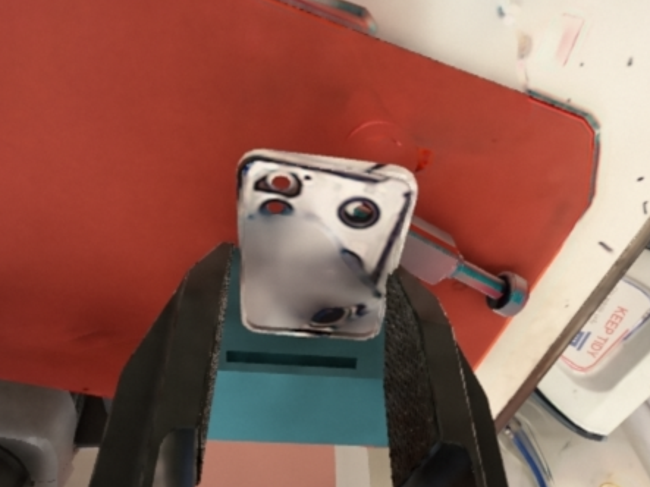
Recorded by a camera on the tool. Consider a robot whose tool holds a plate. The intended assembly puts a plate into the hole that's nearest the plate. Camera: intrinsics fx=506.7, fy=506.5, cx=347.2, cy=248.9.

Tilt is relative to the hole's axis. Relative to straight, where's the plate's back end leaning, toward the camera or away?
It's leaning toward the camera.
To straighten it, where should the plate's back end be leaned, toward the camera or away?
It should be leaned away from the camera.
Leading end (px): (310, 333)
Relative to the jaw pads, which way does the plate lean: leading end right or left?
Right
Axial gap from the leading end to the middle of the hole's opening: 14 mm
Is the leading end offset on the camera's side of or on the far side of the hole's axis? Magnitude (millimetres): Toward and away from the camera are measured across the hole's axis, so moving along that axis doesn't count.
Camera's side, 2 mm
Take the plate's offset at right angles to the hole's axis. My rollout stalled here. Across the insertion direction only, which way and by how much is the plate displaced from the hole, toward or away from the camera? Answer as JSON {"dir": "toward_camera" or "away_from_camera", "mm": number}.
{"dir": "toward_camera", "mm": 2}
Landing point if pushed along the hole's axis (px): (306, 365)
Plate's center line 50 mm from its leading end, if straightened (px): (328, 181)
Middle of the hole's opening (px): (292, 359)
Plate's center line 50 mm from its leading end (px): (326, 206)
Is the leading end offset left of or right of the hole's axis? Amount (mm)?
Right, 5 mm
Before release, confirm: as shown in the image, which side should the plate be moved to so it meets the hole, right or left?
Left
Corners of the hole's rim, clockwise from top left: (226, 350), (358, 357), (358, 369), (223, 361)
